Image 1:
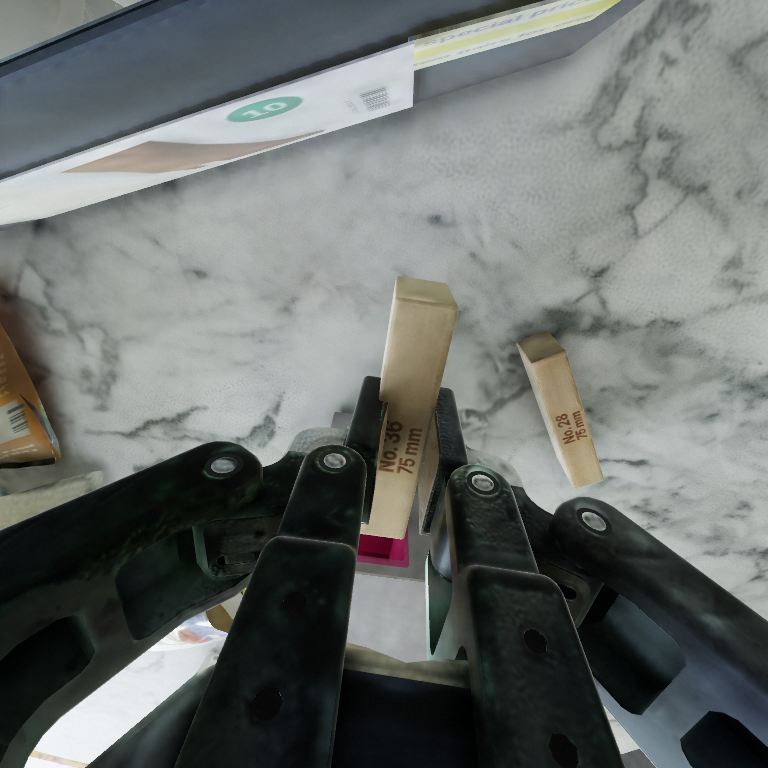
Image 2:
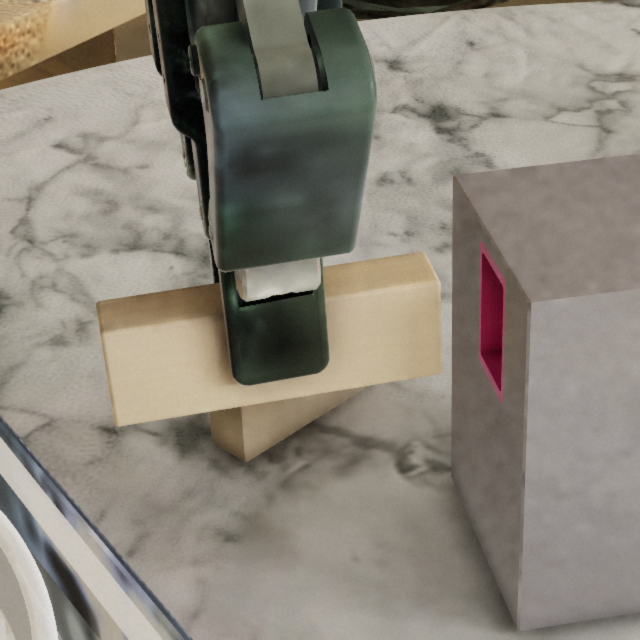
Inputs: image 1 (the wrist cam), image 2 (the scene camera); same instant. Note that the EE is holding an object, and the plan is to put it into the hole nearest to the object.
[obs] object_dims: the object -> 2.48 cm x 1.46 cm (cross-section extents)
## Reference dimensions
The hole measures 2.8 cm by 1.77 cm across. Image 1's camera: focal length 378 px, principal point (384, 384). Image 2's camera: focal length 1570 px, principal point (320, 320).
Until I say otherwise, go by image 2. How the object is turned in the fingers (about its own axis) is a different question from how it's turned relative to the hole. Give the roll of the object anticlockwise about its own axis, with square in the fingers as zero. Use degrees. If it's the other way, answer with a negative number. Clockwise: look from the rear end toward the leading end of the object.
1
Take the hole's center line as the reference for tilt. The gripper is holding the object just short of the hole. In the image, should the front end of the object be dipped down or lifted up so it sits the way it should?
down
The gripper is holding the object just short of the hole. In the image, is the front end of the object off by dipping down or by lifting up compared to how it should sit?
up
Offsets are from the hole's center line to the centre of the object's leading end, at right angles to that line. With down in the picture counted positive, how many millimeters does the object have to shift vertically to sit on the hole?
4 mm
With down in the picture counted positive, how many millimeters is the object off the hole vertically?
-4 mm
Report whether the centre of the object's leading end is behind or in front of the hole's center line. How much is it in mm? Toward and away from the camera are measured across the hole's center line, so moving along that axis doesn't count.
4 mm in front
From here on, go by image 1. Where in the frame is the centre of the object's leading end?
(382, 508)
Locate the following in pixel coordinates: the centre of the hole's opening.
(380, 524)
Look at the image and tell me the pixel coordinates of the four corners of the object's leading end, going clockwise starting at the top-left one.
(364, 480), (403, 485), (404, 541), (357, 534)
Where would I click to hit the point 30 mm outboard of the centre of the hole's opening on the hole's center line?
(393, 461)
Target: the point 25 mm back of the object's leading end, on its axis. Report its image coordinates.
(393, 448)
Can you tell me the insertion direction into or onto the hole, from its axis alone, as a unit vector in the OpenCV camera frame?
[-0.15, 0.87, 0.48]
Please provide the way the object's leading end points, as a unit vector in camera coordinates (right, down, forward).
[-0.14, 0.88, 0.45]
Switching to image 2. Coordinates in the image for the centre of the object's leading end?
(434, 312)
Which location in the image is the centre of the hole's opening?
(491, 321)
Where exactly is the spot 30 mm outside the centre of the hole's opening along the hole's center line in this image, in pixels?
(363, 338)
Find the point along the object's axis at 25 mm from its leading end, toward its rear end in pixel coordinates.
(326, 329)
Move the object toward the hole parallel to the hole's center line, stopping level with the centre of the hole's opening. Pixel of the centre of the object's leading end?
(493, 304)
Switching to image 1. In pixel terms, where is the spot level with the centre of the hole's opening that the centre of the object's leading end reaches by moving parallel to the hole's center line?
(376, 535)
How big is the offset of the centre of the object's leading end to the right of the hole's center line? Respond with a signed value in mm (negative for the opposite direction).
0
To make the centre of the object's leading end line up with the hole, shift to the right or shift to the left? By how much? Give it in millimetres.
0 mm
